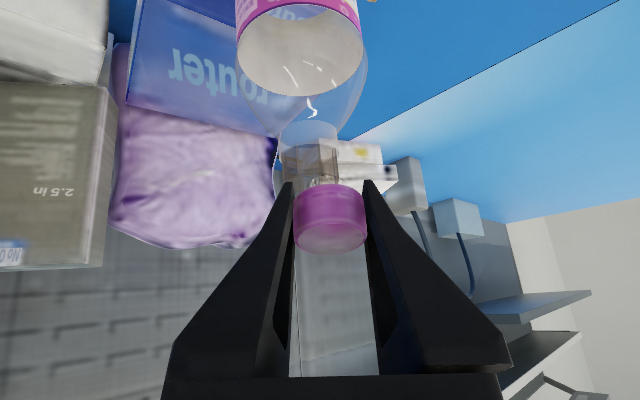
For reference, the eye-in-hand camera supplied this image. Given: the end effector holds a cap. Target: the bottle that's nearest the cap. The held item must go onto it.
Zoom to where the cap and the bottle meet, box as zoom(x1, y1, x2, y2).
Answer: zoom(230, 130, 390, 290)
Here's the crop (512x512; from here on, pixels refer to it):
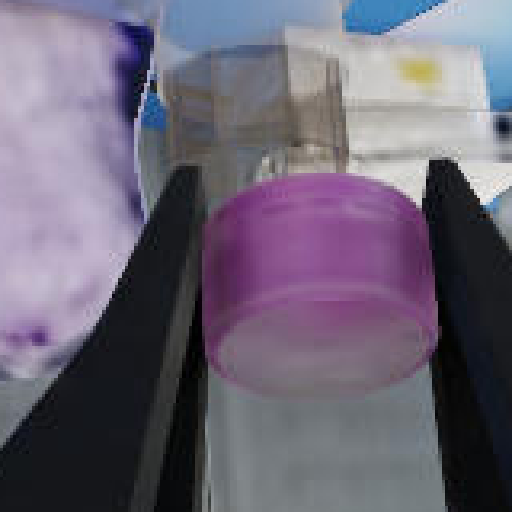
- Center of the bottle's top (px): (260, 169)
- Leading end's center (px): (313, 240)
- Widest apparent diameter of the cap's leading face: 228 px
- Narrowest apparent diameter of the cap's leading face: 128 px
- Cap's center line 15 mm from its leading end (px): (321, 339)
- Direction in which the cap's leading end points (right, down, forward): [-0.05, -0.82, 0.58]
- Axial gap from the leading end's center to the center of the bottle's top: 9 mm
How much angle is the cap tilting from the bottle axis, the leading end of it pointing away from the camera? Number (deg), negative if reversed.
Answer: 19
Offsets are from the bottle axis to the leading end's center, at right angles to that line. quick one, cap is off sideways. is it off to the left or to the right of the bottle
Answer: to the right
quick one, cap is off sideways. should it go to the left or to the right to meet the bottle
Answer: to the left
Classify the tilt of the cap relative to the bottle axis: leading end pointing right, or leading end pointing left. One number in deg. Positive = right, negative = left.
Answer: 2
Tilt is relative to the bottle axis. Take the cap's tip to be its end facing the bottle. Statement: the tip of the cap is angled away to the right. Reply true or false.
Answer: true
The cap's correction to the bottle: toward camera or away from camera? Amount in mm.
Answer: Toward camera, 3 mm.
